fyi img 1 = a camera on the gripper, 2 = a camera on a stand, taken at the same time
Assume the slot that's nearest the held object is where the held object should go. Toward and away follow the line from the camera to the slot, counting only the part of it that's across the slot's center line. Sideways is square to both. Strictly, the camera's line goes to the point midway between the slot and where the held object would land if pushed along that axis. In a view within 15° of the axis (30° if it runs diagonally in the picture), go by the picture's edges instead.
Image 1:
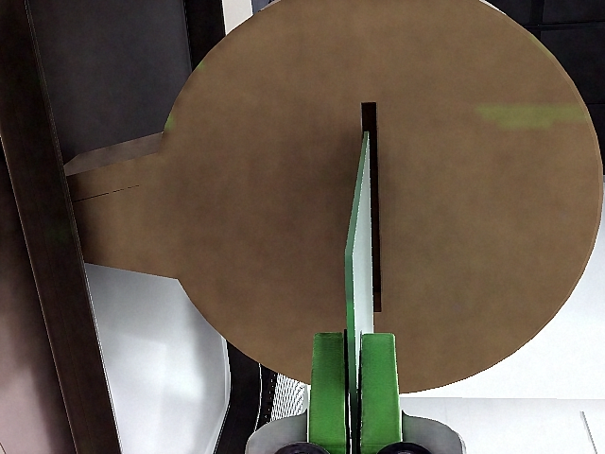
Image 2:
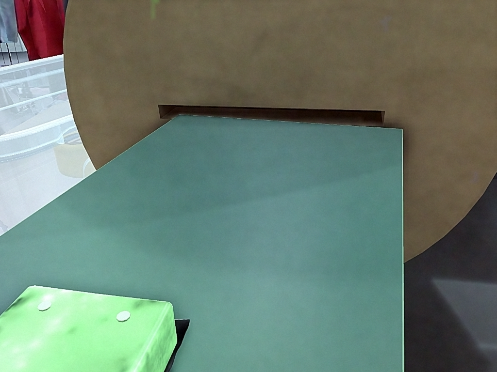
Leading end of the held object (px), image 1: (369, 238)
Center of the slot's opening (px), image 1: (371, 214)
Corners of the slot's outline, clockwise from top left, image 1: (359, 102), (376, 102), (381, 312), (367, 312)
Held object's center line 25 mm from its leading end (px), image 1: (367, 263)
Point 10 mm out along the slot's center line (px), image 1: (371, 224)
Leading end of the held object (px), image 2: (281, 123)
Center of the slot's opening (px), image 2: (264, 114)
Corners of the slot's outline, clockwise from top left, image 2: (158, 104), (385, 110), (383, 126), (160, 118)
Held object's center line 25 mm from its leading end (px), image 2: (260, 150)
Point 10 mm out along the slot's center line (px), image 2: (257, 123)
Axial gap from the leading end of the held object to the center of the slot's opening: 5.6 mm
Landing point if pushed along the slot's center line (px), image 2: (284, 118)
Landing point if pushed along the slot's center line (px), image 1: (369, 232)
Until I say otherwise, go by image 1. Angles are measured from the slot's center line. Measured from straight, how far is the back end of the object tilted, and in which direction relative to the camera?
4°, toward the camera
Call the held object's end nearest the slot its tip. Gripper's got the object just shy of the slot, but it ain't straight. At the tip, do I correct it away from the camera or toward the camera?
Toward
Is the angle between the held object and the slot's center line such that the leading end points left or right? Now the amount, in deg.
1° right
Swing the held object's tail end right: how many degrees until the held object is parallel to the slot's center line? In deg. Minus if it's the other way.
1
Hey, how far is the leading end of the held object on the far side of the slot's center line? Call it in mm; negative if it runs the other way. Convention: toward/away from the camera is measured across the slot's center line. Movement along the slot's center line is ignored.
7.5
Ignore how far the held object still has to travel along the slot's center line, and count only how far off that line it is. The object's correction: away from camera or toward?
Toward the camera.
